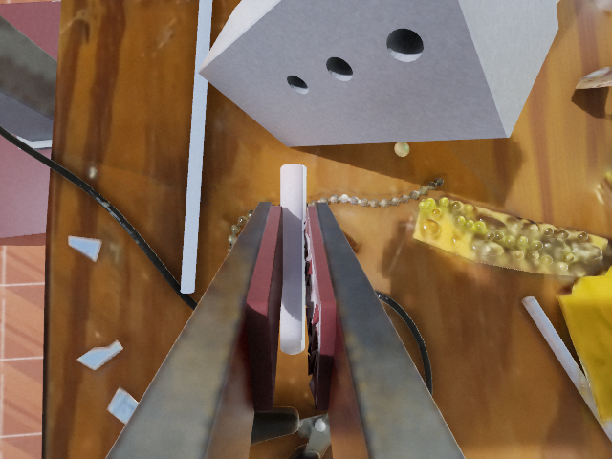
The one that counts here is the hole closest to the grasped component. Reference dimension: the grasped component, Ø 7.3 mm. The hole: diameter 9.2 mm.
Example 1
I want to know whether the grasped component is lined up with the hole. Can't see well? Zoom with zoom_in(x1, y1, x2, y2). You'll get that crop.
zoom_in(80, 0, 400, 320)
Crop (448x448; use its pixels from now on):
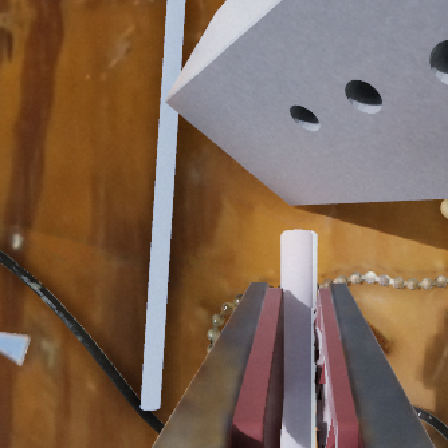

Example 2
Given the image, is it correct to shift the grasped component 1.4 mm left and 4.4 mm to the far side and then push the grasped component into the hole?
No. Swing the grasped component's rear end 27.7° left and 4.5° to the near side, pivoting on its leading end. Then make that move, and guide it straight in.

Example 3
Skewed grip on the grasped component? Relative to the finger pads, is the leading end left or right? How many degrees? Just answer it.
right, 0.2°

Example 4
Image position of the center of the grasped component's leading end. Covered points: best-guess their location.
(299, 232)

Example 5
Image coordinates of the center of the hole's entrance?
(363, 97)

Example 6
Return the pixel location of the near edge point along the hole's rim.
(370, 84)

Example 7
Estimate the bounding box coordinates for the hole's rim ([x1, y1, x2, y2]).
[345, 79, 382, 113]

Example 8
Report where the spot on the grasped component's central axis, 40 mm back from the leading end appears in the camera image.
(298, 425)

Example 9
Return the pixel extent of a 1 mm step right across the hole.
4.6

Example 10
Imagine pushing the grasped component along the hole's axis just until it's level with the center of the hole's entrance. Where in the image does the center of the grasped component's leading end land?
(375, 88)

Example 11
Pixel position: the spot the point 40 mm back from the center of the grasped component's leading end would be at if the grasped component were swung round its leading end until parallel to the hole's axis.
(204, 411)
